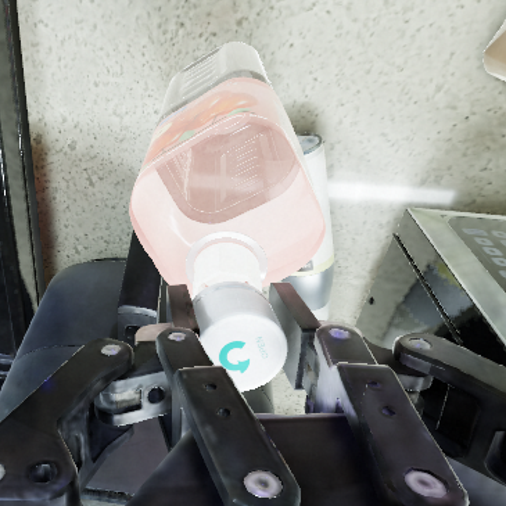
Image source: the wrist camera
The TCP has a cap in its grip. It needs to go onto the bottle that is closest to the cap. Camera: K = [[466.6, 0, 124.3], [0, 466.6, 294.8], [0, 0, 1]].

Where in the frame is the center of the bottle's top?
(225,300)
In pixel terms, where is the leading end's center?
(228,319)
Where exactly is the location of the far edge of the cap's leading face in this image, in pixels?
(229,355)
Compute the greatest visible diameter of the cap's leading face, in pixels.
87 px
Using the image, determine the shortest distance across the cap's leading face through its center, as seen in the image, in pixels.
74 px
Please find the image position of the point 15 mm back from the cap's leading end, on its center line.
(236,341)
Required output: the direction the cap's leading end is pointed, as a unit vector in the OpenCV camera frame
[0.02, -0.44, 0.90]
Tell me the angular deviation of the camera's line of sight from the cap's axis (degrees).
31°
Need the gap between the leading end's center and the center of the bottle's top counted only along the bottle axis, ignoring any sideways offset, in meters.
0.007 m
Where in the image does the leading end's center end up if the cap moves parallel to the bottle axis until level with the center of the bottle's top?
(227,307)
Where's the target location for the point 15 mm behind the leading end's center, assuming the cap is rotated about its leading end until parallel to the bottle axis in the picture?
(228,347)
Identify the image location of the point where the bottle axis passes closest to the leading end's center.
(226,311)
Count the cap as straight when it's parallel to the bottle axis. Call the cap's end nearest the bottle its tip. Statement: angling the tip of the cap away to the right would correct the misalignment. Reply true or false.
true
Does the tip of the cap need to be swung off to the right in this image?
Yes.
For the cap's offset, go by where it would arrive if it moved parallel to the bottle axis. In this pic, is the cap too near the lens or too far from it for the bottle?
Too far
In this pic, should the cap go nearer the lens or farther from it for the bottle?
Nearer
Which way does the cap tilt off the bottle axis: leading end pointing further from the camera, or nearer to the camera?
further
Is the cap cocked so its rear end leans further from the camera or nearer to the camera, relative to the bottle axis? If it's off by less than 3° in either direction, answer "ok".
nearer
